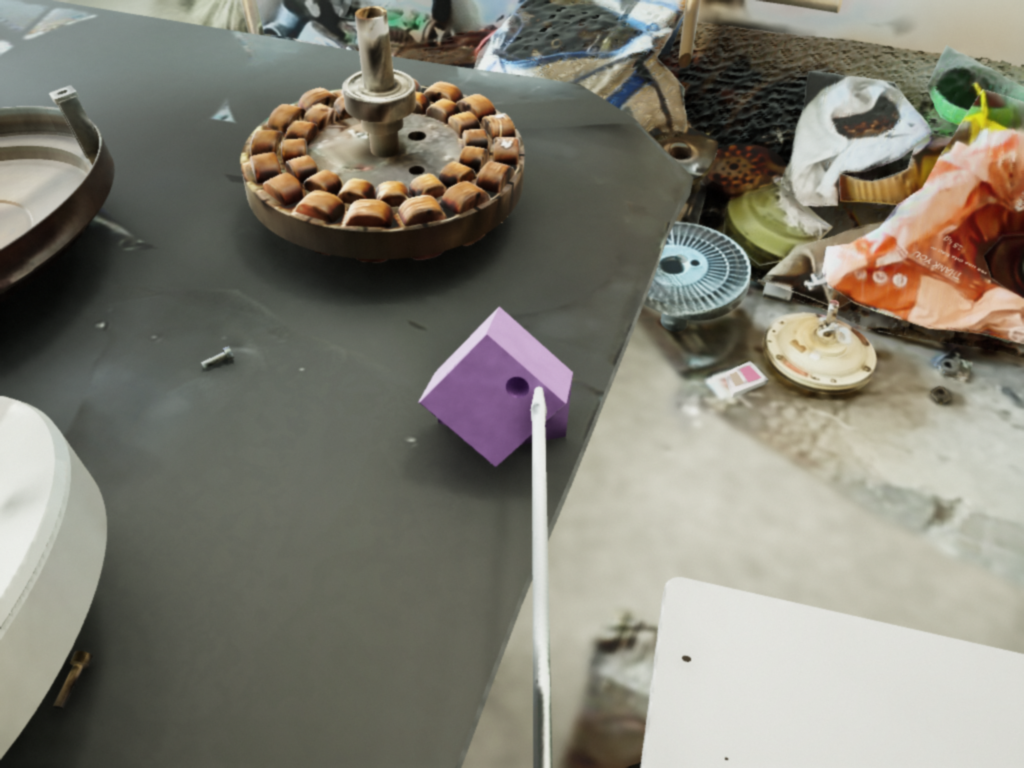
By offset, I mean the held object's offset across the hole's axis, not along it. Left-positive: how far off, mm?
-8 mm
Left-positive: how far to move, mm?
8 mm
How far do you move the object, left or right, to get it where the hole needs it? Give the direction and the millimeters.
8 mm left
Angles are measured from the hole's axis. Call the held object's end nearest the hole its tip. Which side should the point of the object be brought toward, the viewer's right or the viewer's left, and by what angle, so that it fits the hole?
The viewer's right, 11°
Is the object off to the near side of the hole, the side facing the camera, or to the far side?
near
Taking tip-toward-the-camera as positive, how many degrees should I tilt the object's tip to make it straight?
-10 degrees
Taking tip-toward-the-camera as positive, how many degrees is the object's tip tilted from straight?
10 degrees
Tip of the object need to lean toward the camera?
No
